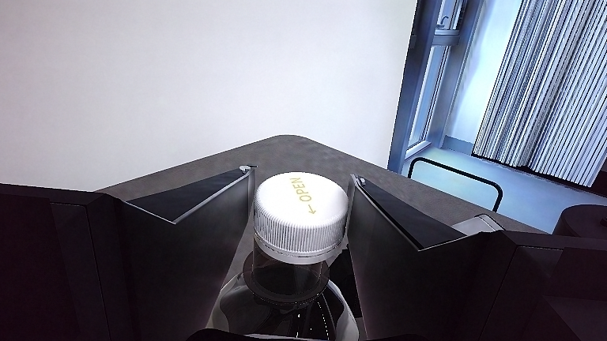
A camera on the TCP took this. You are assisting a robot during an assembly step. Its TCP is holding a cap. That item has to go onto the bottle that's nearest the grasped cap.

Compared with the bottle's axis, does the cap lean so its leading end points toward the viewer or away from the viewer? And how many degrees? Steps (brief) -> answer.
If it were straight, the cap would be seen about 53° from end-on
It's seen about 49° from end-on
Its top leans 53 - 49 = 4° toward the viewer, so its leading end points away from the viewer
Final answer: 4 deg away
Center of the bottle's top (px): (289, 239)
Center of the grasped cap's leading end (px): (298, 231)
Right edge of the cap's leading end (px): (342, 236)
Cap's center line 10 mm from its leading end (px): (301, 208)
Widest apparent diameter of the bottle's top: 71 px
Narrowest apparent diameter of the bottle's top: 46 px
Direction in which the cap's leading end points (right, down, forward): [-0.08, 0.86, 0.50]
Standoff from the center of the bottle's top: 3.6 mm
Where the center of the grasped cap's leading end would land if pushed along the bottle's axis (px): (297, 240)
